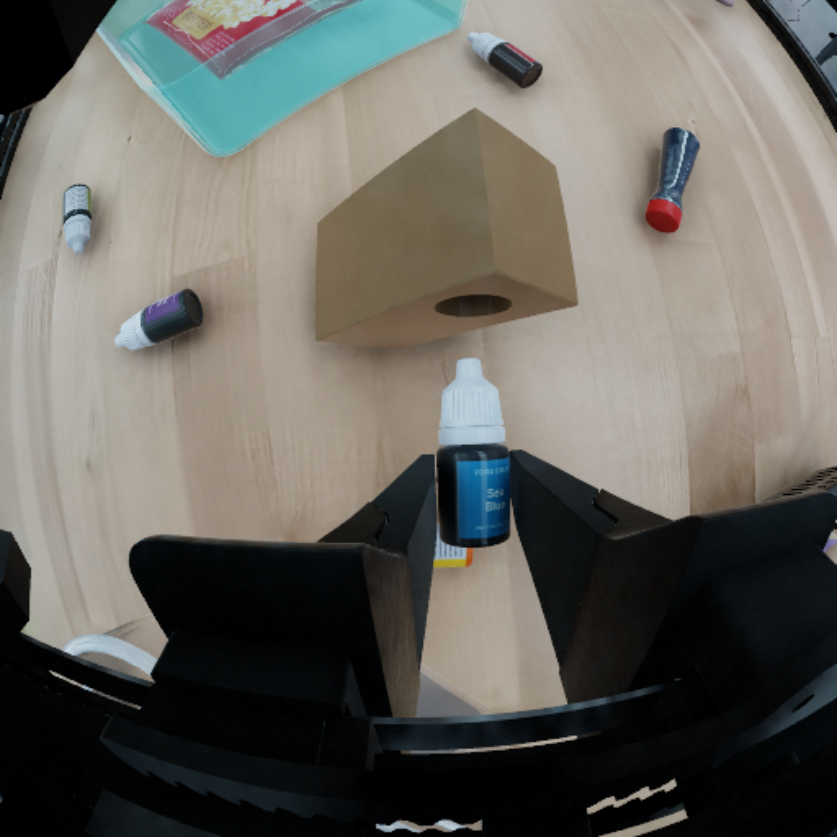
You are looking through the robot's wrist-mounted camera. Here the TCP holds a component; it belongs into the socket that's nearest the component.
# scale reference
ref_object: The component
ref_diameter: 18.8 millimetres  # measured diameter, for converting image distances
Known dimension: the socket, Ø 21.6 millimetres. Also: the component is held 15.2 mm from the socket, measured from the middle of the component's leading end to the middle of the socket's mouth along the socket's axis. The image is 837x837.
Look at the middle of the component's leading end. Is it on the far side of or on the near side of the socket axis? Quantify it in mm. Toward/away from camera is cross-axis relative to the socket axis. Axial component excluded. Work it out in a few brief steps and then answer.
Leading end at (468, 359), socket at (473, 306)
Gap along the axis ≈ 15.2 mm
Pushed straight in, it lands at (465, 303)
Its miss has a component of 3.4 px to the near side
Scale that way ≈ 1.04 px/mm
Offset = 3.4 / 1.04 = 3.3 mm
Answer: 3.3 mm to the near side
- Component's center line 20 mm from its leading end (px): (472, 436)
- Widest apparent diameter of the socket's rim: 79 px
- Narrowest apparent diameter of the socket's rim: 22 px
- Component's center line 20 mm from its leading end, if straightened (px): (472, 436)
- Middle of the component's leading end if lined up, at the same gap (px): (476, 361)
